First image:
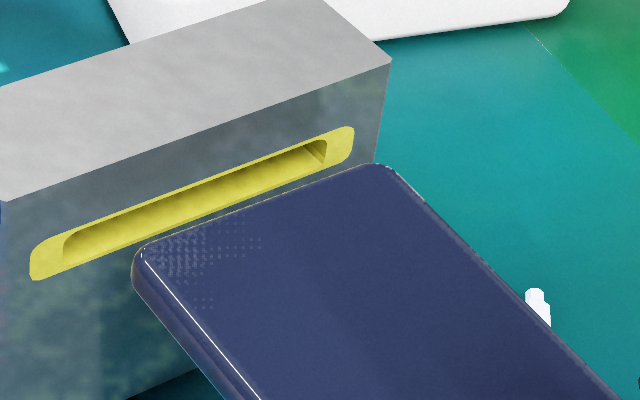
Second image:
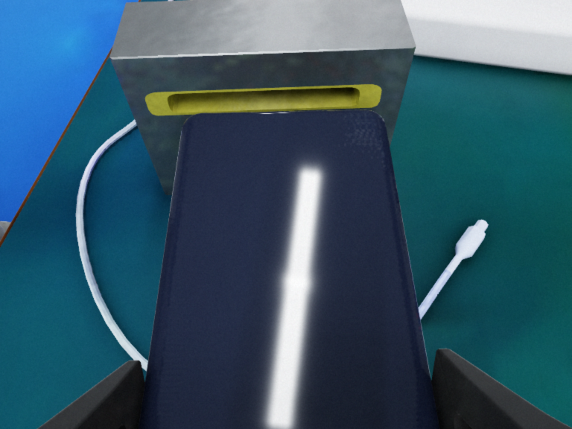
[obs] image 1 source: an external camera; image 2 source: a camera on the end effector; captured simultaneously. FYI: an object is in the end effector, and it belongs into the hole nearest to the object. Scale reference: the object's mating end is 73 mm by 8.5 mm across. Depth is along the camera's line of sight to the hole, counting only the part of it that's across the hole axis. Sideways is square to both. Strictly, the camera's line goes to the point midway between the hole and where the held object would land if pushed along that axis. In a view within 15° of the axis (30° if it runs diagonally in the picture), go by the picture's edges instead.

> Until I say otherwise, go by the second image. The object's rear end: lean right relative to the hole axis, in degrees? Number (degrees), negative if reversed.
-1

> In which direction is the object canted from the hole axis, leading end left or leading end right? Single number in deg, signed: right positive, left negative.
1

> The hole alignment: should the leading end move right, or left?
left

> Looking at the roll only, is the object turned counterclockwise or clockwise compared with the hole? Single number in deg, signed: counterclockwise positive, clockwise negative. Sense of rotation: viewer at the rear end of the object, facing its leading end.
0

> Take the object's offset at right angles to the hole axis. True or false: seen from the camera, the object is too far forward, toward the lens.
True

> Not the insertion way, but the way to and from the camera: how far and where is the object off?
2.1 mm too close to the camera

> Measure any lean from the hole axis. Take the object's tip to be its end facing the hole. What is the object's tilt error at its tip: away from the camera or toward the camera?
The tip is off by 3° toward the camera.

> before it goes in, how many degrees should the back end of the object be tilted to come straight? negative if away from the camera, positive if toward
+3°

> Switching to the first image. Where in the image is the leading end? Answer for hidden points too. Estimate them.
[255, 211]

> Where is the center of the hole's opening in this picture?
[200, 199]

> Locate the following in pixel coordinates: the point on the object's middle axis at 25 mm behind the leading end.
[318, 280]

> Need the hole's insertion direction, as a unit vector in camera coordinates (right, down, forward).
[-0.60, -0.57, 0.56]

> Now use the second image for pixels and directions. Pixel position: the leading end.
[283, 116]

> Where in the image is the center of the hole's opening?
[264, 100]

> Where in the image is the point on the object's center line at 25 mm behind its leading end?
[284, 171]

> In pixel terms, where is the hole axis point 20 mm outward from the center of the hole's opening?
[264, 137]

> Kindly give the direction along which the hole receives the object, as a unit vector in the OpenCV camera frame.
[-0.04, -0.83, 0.56]

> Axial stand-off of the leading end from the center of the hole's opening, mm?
11.6 mm

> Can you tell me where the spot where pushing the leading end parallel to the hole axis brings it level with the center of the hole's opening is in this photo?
[282, 95]

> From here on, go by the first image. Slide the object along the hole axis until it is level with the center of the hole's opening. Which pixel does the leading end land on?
[226, 182]

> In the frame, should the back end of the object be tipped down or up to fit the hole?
up
